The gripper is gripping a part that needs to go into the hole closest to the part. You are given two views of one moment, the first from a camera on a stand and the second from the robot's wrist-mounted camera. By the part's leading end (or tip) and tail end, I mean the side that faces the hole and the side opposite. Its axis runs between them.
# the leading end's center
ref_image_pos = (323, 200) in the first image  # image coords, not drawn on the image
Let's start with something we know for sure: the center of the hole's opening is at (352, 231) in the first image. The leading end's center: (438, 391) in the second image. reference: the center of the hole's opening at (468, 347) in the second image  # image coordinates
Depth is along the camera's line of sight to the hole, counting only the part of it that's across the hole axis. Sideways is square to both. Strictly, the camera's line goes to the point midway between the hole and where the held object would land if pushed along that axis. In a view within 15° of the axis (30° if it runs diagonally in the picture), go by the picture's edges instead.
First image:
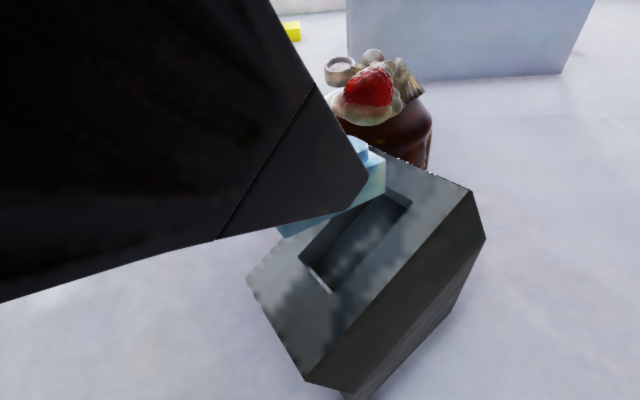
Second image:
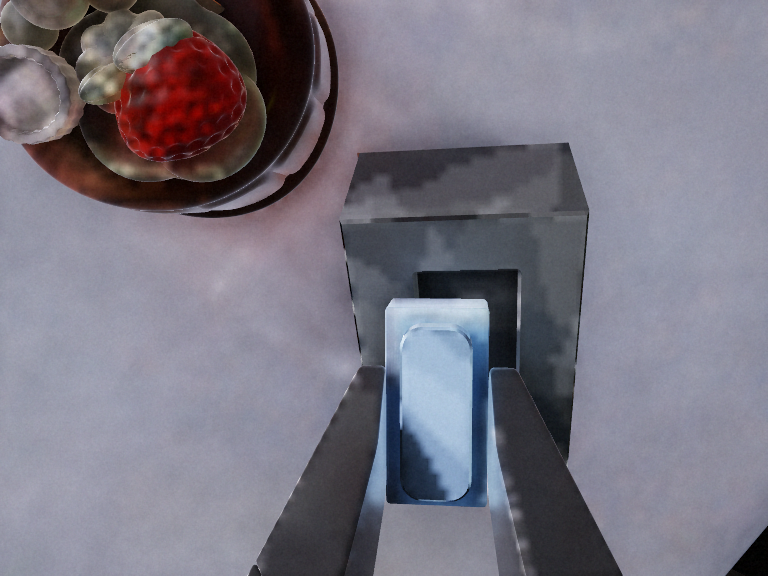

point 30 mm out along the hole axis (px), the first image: (295, 168)
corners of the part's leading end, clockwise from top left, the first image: (259, 208), (352, 170), (386, 192), (285, 239)
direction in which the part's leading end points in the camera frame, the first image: [0.10, 0.81, 0.57]
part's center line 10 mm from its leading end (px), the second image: (436, 408)
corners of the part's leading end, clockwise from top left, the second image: (390, 298), (487, 298), (485, 483), (391, 479)
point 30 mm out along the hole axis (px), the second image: (469, 479)
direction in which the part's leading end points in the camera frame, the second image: [0.11, -0.11, 0.99]
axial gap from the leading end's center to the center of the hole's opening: 12 mm
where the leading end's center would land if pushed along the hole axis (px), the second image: (440, 345)
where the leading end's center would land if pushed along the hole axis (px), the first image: (342, 221)

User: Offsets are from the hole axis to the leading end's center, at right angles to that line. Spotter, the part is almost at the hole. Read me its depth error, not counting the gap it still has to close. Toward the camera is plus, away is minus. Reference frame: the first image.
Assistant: -5 mm

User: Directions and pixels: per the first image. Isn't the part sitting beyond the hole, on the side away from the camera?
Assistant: Yes

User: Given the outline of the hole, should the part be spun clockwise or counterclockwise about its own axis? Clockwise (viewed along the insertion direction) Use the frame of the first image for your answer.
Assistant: counterclockwise

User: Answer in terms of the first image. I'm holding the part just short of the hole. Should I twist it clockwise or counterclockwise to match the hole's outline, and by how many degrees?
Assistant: Counterclockwise, 2 degrees.
